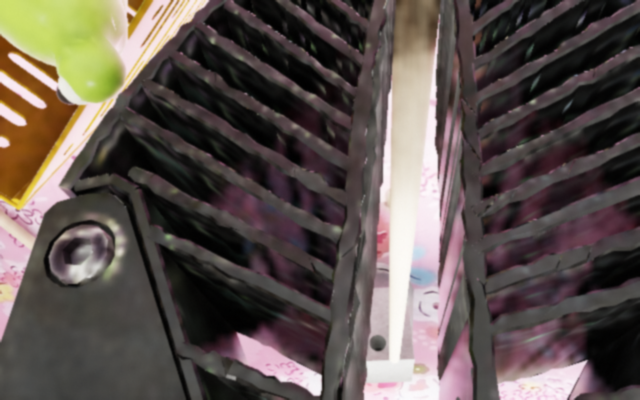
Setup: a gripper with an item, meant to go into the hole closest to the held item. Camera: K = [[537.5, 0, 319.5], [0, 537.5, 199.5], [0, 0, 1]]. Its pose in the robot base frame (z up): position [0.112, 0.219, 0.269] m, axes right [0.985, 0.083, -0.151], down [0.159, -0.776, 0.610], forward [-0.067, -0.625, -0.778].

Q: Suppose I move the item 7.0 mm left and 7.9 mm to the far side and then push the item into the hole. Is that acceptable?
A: Yes. It's already straight, so go ahead.
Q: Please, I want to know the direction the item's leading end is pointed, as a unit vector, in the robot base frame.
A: [0.12, -0.92, -0.36]
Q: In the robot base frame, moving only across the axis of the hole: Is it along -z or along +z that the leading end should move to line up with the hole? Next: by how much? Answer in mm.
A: 6.8 mm -z
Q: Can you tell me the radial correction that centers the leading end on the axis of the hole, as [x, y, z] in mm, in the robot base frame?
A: [-8.0, 1.5, -6.8]
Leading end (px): (394, 358)
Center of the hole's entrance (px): (377, 343)
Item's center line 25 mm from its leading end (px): (395, 342)
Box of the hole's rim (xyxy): [369, 334, 386, 351]
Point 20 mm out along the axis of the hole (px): (376, 328)
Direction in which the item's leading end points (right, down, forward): [0.10, 0.52, 0.85]
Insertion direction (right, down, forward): [0.11, 0.52, 0.85]
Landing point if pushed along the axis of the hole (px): (394, 360)
